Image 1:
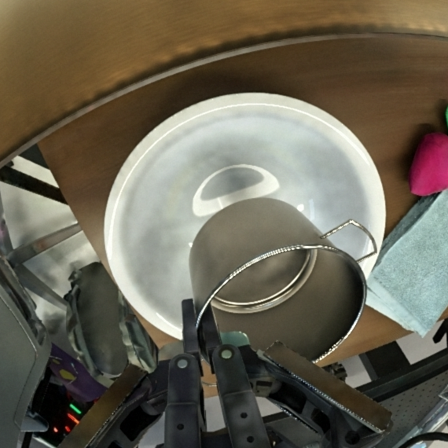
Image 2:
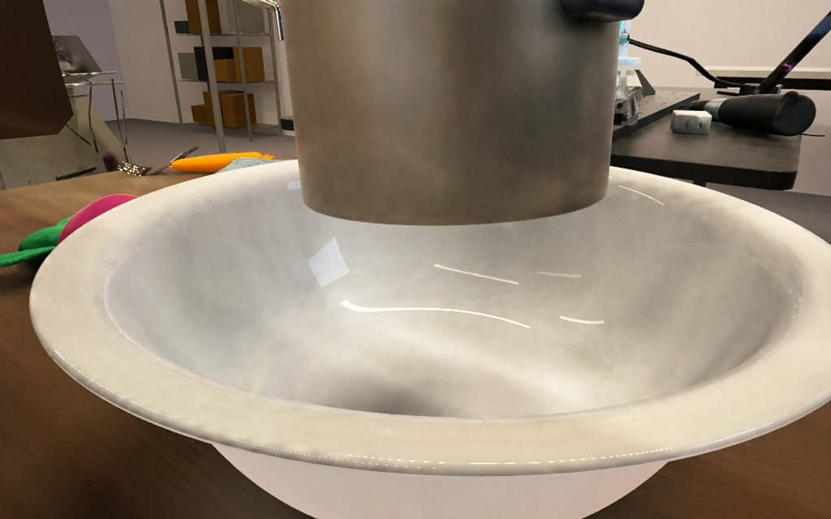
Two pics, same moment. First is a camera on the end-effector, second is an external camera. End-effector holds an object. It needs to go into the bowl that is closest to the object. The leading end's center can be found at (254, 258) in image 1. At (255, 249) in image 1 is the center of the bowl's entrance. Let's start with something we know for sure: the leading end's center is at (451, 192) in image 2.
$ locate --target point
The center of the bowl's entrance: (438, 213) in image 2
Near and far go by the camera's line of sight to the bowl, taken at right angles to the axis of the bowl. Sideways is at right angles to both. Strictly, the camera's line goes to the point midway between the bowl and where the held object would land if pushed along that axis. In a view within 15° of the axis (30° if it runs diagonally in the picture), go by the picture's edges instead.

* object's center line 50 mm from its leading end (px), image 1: (277, 306)
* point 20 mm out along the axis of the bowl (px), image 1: (261, 264)
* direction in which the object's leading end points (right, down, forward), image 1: [-0.18, -0.60, 0.78]
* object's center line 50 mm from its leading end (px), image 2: (448, 14)
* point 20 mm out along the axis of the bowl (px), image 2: (440, 148)
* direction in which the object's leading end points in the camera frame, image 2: [0.04, 0.95, 0.30]
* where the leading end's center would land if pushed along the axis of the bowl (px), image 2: (450, 212)
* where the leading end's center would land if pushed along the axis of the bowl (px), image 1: (252, 253)
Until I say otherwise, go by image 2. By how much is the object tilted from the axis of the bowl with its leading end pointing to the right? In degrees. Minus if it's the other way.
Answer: 3
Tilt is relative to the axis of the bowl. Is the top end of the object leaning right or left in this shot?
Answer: Left.
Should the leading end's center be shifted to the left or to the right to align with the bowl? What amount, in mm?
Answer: left, 3.8 mm
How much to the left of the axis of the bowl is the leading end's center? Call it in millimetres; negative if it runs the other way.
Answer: -3.8
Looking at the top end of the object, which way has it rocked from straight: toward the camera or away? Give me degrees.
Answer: Away from the camera, 5°
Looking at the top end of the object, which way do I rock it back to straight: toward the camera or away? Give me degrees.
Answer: Toward the camera, 5°
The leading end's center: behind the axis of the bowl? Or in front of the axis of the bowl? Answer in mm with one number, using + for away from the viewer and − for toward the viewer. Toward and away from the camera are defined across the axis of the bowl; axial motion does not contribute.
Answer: 0.7
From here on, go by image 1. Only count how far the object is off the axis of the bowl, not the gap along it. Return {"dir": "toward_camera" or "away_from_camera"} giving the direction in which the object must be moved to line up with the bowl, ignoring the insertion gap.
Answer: {"dir": "toward_camera"}
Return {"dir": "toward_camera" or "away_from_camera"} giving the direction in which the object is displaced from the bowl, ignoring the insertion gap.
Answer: {"dir": "away_from_camera"}
